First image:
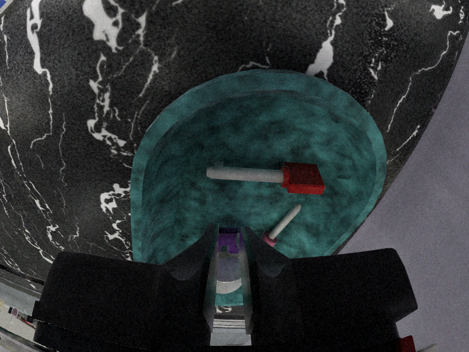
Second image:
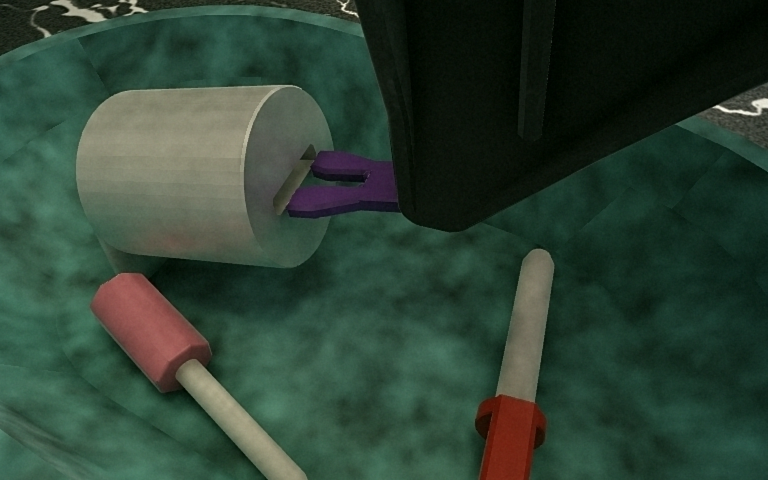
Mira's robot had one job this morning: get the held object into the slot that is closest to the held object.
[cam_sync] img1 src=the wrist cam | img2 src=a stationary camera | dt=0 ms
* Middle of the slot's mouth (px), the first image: (225, 255)
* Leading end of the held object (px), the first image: (223, 251)
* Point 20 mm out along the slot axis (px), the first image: (227, 245)
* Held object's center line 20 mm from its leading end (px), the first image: (225, 240)
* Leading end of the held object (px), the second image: (303, 182)
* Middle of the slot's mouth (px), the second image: (295, 178)
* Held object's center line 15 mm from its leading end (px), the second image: (361, 184)
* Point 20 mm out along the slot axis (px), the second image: (374, 180)
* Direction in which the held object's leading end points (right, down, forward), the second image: [-0.93, -0.07, 0.35]
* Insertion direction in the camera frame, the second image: [-0.93, -0.06, 0.37]
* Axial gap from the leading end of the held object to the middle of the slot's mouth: 0.5 mm
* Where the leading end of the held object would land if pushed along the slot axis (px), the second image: (301, 182)
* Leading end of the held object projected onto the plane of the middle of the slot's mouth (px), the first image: (223, 251)

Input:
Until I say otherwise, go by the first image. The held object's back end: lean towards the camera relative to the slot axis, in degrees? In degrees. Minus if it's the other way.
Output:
-1

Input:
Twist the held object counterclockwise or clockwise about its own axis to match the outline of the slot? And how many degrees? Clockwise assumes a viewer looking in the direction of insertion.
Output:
1 degree clockwise

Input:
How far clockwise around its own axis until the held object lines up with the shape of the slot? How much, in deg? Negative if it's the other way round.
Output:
1

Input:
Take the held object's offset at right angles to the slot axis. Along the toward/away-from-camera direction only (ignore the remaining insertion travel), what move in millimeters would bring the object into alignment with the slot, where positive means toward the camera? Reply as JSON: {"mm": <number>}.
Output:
{"mm": 2.2}
